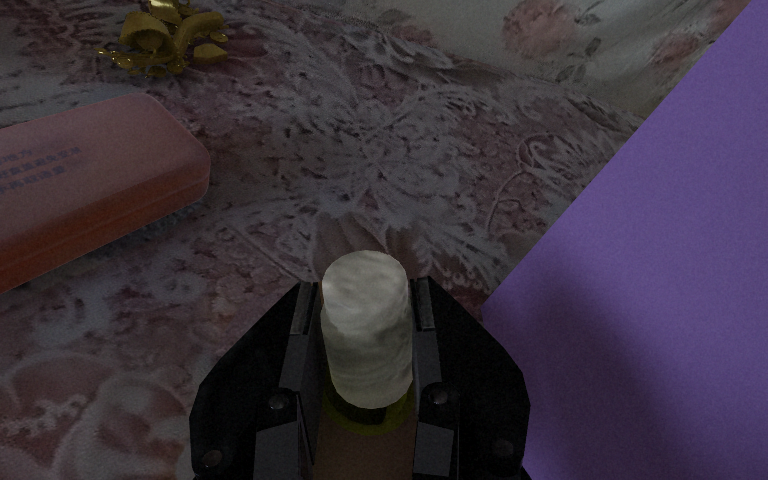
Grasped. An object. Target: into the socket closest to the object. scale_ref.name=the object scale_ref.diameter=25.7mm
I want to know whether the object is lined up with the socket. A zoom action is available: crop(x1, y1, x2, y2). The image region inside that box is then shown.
crop(330, 210, 580, 460)
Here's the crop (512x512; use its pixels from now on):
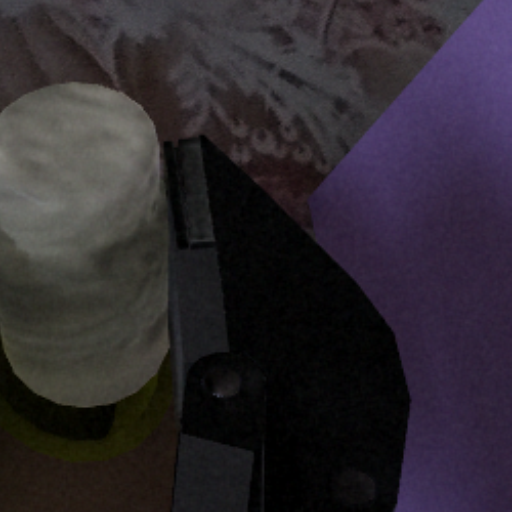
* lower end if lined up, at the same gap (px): (85, 331)
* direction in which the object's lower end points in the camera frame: [0.03, 0.74, 0.67]

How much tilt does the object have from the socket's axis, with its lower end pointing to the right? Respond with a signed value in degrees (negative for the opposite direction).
24
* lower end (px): (87, 333)

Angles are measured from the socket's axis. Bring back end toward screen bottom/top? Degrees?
Toward screen bottom, 8°
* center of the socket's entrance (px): (74, 344)
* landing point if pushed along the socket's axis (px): (76, 346)
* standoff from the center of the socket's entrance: 5.2 mm

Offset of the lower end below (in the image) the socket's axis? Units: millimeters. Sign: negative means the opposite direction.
0.3
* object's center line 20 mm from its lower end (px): (80, 254)
